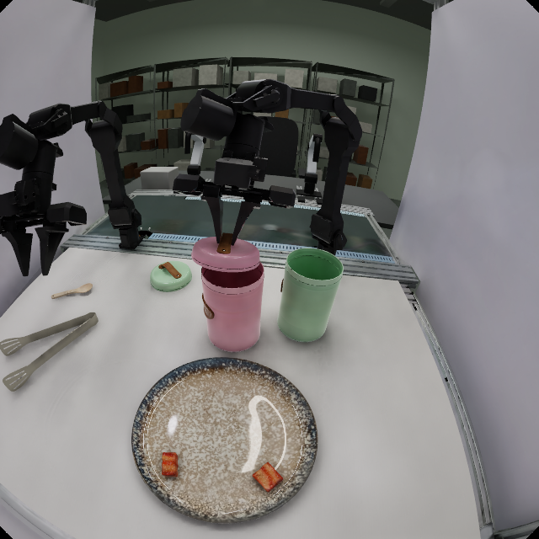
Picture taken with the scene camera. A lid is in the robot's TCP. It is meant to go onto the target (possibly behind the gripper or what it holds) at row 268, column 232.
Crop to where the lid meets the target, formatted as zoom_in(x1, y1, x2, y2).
zoom_in(150, 190, 300, 340)
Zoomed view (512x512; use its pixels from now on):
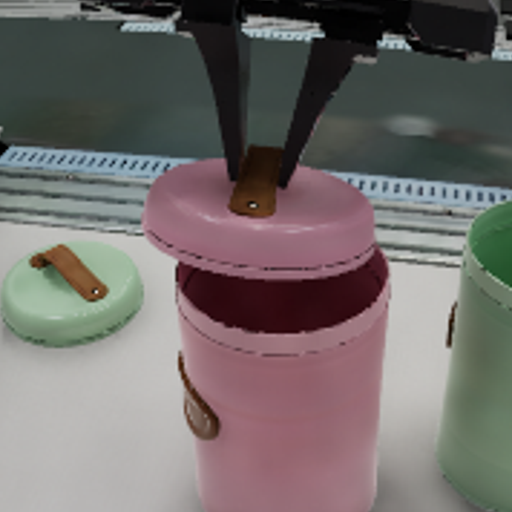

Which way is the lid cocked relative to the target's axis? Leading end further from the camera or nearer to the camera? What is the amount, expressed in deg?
12° nearer

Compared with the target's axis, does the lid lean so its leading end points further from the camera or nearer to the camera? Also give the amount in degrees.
12° nearer

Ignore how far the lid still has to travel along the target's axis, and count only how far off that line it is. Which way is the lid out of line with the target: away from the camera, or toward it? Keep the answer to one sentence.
It is out of line away from the camera.

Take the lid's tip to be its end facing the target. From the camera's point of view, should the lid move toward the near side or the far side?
Toward the near side.

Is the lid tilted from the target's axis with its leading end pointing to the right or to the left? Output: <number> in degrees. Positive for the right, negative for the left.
-7

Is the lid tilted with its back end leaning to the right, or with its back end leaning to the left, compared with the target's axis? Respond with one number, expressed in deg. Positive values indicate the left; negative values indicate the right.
-7

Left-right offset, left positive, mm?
11 mm
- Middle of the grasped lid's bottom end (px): [258, 231]
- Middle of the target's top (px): [282, 266]
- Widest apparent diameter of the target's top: 215 px
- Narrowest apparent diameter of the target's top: 126 px
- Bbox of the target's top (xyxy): [175, 210, 390, 336]
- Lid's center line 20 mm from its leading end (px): [262, 192]
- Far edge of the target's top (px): [280, 209]
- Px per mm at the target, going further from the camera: 1.2
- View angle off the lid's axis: 69°
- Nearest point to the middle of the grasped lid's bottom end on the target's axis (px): [282, 241]
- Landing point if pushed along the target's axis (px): [259, 257]
